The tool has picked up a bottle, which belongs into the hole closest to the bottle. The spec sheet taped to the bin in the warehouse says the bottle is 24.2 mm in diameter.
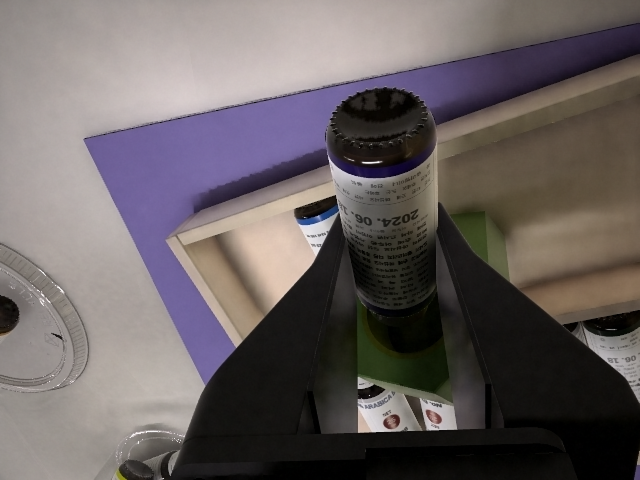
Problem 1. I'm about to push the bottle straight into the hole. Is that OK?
No. Swing the bottle's back end 18° left and 15° down in the image, pivoting on its leading end. Then push it straight in.
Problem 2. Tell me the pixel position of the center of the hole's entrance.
(408, 307)
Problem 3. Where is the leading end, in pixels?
(398, 301)
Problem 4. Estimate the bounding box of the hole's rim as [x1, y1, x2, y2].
[366, 265, 453, 352]
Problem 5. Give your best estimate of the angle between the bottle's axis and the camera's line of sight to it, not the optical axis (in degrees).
34°
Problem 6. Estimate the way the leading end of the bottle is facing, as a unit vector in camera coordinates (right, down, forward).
[0.16, 0.64, 0.75]
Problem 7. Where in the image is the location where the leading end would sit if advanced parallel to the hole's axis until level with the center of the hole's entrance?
(405, 307)
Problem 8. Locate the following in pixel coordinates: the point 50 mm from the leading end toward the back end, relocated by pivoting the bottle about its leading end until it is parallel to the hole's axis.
(321, 237)
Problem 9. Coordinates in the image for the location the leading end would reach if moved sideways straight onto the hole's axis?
(401, 301)
